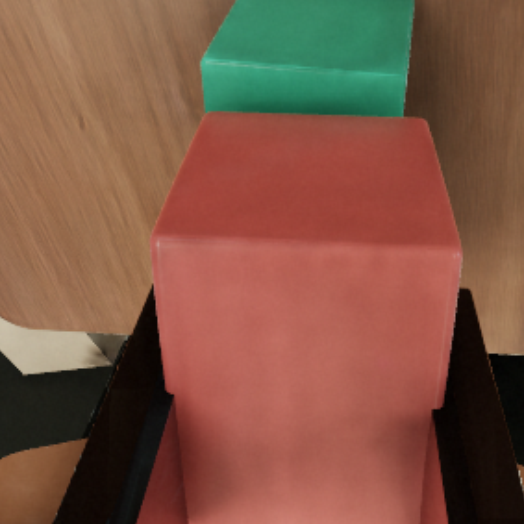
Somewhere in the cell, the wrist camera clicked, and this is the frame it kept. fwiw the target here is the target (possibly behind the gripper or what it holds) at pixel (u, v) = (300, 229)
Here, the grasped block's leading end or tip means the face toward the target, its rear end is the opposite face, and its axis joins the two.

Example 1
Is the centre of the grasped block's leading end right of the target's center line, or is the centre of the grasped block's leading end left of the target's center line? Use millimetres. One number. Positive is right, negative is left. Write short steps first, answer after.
Leading end at (312, 294), target at (300, 229)
Gap along the axis ≈ 9.7 mm
Pushed straight on, it lands at (322, 248)
Its miss has a component of 25.9 px right
Scale that way ≈ 6.26 px/mm
Offset = 25.9 / 6.26 = 4.1 mm
Answer: 4.1

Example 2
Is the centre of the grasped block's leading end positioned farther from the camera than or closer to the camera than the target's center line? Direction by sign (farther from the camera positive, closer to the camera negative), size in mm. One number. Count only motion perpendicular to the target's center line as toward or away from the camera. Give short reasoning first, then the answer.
Leading end at (312, 294), target at (300, 229)
Gap along the axis ≈ 9.7 mm
Pushed straight on, it lands at (322, 248)
Its miss has a component of 12.7 px farther from the camera
Scale that way ≈ 4.4 px/mm
Offset = 12.7 / 4.4 = 2.9 mm
Answer: 2.9

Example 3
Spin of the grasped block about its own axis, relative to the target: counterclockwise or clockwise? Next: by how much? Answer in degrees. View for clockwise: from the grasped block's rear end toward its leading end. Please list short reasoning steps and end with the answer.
Across its leading end, its midline runs from (216, 290) to (410, 299)
Matched to the target, that would run from (215, 289) to (410, 300)
So it's rolled about 1° counterclockwise
Answer: Counterclockwise, 1°

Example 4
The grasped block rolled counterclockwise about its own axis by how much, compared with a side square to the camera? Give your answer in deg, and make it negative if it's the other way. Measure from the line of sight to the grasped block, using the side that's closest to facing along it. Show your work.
Across its leading end, its midline runs from (216, 290) to (410, 299)
Square to the camera, that would run from (215, 286) to (409, 303)
So it's rolled about 3° counterclockwise
Answer: 3

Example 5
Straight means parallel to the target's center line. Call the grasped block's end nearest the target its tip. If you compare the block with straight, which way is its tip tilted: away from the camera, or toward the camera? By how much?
Away from the camera, 11 degrees

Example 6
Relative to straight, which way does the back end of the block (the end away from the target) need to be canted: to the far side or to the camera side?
Far side

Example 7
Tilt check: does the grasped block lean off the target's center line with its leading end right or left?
Left

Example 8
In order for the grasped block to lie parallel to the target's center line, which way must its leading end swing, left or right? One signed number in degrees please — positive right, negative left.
5

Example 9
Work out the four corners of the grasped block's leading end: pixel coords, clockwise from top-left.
(204, 108), (428, 115), (396, 439), (225, 430)

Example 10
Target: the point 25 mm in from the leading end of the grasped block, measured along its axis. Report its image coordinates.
(301, 435)

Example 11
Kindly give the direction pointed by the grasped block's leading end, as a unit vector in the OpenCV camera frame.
[0.07, -0.44, 0.90]

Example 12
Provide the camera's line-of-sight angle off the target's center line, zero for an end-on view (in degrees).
45°

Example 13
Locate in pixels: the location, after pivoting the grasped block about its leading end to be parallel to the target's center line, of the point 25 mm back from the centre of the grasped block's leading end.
(276, 455)
